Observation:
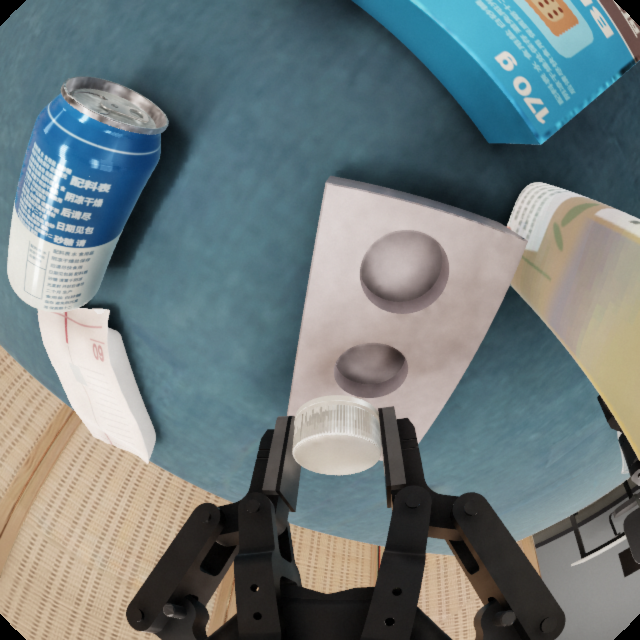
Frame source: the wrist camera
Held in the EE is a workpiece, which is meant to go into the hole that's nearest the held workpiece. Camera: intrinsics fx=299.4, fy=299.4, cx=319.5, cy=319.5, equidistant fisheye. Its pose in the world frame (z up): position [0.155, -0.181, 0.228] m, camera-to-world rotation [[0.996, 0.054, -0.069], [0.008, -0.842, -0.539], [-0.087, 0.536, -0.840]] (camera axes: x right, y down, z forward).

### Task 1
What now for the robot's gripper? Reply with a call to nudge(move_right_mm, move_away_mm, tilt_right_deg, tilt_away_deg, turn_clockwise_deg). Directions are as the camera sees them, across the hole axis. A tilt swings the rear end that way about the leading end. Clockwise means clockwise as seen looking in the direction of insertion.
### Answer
nudge(15.6, -1.0, -2, -3, 0)
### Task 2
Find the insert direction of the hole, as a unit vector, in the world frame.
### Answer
[0.00, 0.00, -1.00]
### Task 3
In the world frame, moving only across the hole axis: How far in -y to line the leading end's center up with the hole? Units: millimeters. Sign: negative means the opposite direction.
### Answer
-2.3
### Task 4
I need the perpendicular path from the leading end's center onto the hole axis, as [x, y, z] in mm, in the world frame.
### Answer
[15.4, 2.3, 0.0]
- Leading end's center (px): [337, 421]
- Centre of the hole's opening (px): [371, 372]
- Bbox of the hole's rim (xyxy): [333, 342, 408, 398]
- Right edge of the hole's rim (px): [408, 371]
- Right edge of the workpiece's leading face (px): [380, 420]
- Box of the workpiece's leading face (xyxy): [295, 394, 380, 443]
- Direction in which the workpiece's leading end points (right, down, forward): [0.06, -0.58, 0.81]
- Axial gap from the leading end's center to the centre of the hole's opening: 30.4 mm
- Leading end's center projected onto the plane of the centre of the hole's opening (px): [340, 374]
